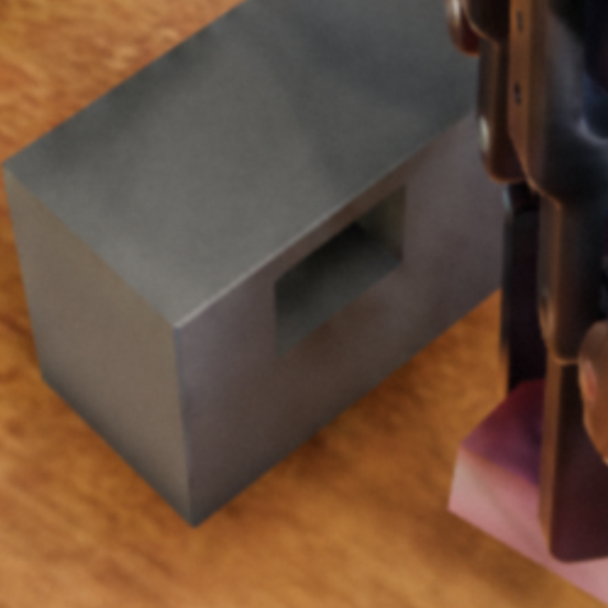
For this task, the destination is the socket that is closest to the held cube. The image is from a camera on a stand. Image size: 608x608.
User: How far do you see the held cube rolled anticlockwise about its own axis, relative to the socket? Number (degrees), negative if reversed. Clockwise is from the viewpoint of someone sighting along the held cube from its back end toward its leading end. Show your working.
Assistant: Across its leading end, its midline runs from [453, 477] to [562, 368]
Matched to the socket, that would run from [453, 478] to [563, 367]
So it's rolled about 1° clockwise
=> -1
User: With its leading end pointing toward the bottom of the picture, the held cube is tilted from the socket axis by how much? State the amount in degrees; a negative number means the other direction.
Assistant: +4
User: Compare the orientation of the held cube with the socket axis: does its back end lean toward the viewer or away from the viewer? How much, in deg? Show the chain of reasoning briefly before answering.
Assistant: If it were straight, the held cube would be seen about 71° from end-on
It's seen about 75° from end-on
Its back end leans 75 - 71 = 4° away from the viewer, so its leading end points toward the viewer
=> 4° away
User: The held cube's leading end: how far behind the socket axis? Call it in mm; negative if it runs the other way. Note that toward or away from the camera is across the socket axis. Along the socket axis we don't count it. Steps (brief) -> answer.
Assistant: Leading end at [509, 421], socket at [340, 271]
Gap along the axis ≈ 32.1 mm
Pushed straight in, it lands at [346, 275]
Its miss has a component of 7.1 px away from the viewer
Scale that way ≈ 2.96 px/mm
Offset = 7.1 / 2.96 = 2.4 mm
=> +2.4
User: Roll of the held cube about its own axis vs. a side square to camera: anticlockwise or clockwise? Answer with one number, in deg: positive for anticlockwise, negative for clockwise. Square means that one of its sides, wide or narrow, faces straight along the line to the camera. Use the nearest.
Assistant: -28
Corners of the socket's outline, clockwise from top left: [274, 280], [406, 181], [402, 262], [276, 359]
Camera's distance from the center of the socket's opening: 32.2 cm
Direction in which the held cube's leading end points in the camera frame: [-0.77, -0.58, 0.28]
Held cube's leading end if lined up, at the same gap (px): [504, 418]
